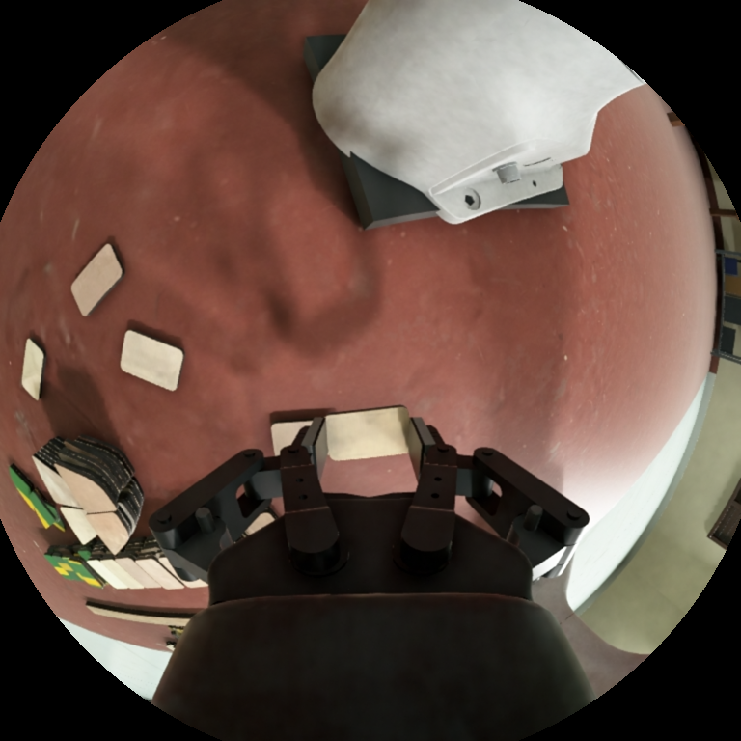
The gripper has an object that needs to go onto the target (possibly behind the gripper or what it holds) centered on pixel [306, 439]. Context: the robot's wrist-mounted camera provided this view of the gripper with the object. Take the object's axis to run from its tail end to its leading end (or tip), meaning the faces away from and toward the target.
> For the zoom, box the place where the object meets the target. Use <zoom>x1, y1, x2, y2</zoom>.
<zoom>240, 260, 490, 510</zoom>
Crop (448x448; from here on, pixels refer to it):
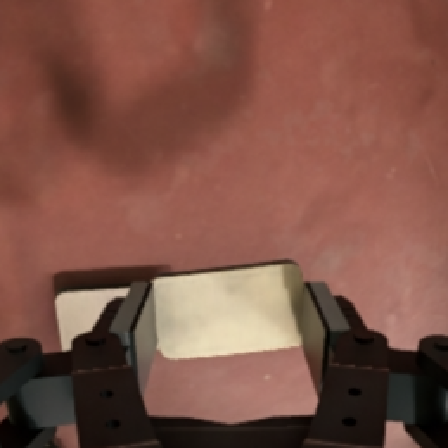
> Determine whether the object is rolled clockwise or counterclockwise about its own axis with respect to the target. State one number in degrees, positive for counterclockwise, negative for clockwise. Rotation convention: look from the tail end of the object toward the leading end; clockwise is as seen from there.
+7.2
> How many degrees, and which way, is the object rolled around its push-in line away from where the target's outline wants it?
7.2° counterclockwise.
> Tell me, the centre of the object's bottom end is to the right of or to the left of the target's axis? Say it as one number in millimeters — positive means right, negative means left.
+38.1
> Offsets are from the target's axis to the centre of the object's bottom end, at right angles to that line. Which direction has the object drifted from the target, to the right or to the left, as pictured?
It has drifted to the right.
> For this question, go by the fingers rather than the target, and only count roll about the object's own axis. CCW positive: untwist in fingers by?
-6.4°
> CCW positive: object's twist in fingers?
+6.4°
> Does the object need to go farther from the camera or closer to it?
Farther from the camera, by 10.2 mm.
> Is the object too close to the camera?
Yes.
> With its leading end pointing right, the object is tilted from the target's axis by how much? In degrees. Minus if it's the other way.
+13.6
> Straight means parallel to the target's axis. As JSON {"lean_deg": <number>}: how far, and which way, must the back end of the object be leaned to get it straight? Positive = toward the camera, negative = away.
{"lean_deg": -9.3}
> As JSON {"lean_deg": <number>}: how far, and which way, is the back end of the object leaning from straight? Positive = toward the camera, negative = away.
{"lean_deg": 9.3}
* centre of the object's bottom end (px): (229, 308)
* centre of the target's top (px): (119, 322)
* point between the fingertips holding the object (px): (229, 316)
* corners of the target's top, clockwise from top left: (53, 292), (179, 283), (181, 347), (62, 357)
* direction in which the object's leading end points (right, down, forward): [-0.01, -0.17, 0.99]
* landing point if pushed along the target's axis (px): (205, 268)
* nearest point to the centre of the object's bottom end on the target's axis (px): (127, 370)
